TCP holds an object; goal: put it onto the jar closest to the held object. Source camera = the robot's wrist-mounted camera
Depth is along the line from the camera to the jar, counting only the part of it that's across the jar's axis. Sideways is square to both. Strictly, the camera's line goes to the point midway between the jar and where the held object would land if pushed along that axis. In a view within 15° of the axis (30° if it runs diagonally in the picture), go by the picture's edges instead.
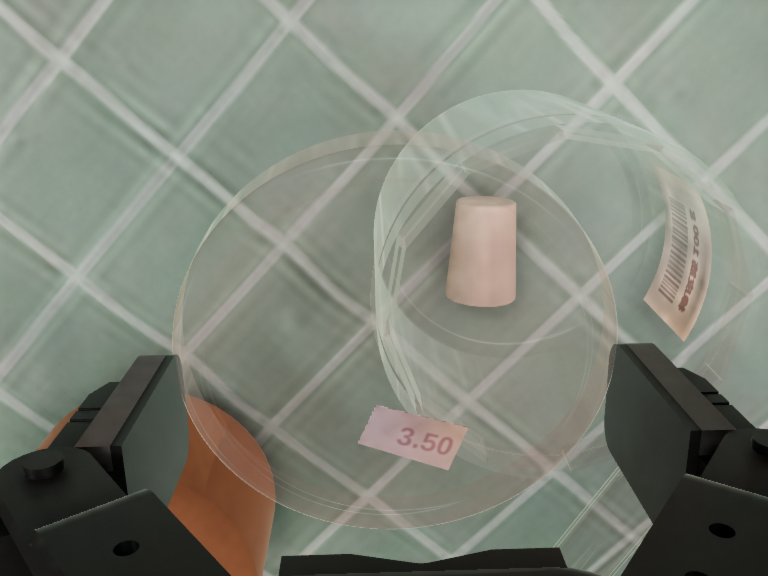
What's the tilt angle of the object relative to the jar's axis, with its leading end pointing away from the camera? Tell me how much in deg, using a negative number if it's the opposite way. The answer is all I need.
-6

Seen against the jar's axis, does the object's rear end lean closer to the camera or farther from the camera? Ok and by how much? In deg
6° farther

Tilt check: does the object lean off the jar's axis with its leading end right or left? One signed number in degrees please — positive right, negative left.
2

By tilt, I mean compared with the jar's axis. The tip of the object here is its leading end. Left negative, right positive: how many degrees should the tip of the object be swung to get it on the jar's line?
-2°

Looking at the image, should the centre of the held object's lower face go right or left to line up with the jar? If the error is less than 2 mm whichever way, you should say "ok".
Right

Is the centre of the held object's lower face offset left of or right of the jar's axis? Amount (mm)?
33.8 mm left

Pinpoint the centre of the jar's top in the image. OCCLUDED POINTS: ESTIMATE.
[567, 316]

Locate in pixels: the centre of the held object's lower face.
[394, 336]

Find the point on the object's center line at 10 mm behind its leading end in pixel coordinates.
[396, 363]

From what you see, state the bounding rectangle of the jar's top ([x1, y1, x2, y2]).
[385, 132, 749, 472]

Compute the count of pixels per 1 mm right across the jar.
5.0

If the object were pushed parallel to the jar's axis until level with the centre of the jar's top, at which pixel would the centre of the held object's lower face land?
[393, 325]

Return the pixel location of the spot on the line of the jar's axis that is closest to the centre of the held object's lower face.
[574, 327]

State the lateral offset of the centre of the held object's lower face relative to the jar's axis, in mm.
35.7
